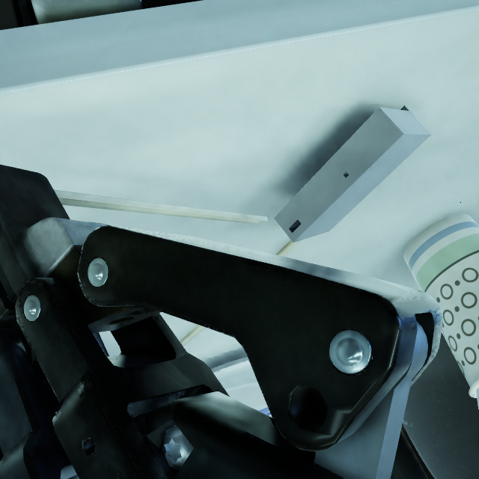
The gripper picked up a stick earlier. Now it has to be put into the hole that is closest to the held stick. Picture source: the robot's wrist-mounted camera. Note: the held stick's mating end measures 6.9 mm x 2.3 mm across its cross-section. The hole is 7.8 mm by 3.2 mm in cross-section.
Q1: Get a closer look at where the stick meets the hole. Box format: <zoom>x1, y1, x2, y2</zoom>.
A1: <zoom>240, 160, 340, 260</zoom>
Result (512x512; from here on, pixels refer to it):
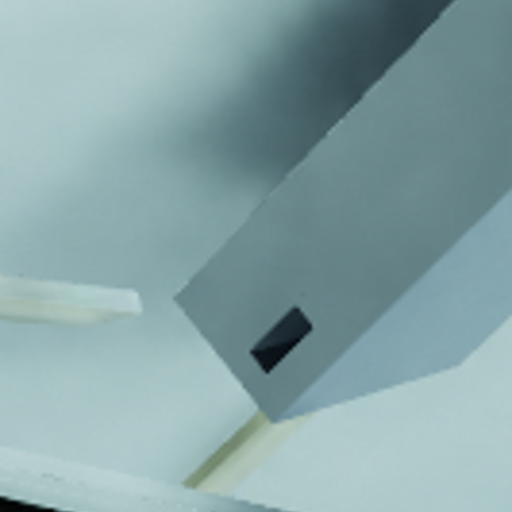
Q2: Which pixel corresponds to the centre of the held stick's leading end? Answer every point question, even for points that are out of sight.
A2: x=110, y=309
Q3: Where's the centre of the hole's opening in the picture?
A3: x=281, y=339
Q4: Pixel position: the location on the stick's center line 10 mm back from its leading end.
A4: x=59, y=303
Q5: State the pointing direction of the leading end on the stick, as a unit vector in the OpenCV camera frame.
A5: [0.50, 0.02, 0.87]
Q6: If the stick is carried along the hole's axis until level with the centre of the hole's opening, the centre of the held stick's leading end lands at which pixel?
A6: x=283, y=270
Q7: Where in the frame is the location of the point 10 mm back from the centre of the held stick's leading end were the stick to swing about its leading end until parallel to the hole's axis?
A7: x=51, y=322
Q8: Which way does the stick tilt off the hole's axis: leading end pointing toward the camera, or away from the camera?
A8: Away
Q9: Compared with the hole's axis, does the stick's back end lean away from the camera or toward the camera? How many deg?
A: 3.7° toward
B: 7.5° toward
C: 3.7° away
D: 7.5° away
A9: B
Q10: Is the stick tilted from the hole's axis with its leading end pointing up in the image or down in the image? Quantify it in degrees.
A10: Down, 8.6°
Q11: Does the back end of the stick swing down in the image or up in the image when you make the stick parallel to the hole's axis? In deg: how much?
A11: Down, 8.6°
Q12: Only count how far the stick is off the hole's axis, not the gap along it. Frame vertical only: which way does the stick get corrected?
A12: Toward the bottom
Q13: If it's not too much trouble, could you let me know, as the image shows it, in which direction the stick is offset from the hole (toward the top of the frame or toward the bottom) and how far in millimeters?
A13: Toward the top of the frame, 6.9 mm
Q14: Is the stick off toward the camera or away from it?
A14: toward
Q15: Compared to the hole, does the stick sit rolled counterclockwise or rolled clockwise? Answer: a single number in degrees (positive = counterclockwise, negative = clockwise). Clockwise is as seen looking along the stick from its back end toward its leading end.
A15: -27.0
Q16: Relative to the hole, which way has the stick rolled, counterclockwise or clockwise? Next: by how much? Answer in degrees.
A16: Clockwise, 27.0°
